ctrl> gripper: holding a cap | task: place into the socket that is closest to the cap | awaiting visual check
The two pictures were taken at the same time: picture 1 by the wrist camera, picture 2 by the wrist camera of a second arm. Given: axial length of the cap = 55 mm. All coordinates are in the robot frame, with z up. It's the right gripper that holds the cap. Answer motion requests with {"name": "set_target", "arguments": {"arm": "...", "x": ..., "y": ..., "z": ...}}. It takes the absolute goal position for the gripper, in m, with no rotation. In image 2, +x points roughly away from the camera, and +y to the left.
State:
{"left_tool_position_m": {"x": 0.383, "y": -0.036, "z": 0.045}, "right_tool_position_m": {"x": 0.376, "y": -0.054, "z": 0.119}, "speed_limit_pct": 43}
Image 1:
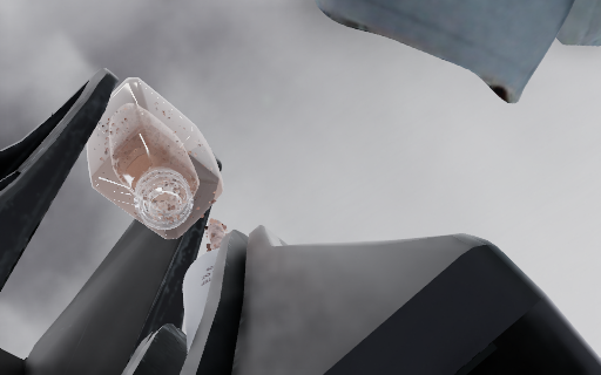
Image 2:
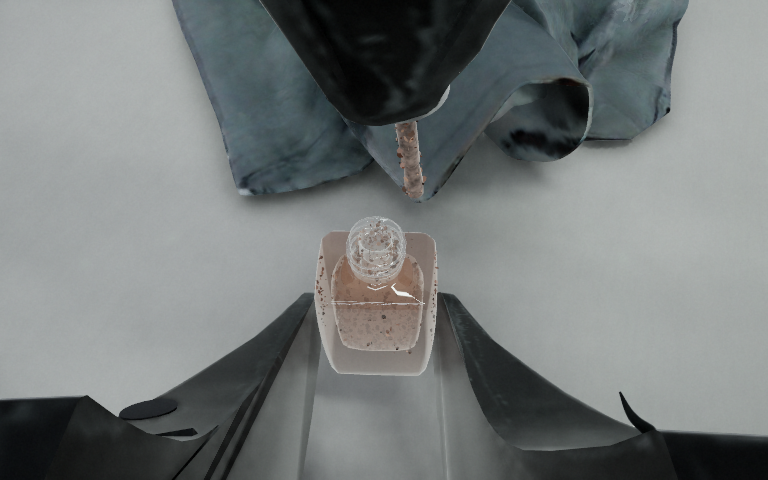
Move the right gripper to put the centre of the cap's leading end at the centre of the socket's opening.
{"name": "set_target", "arguments": {"arm": "right", "x": 0.372, "y": -0.047, "z": 0.112}}
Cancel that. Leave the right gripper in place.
{"name": "set_target", "arguments": {"arm": "right", "x": 0.376, "y": -0.054, "z": 0.119}}
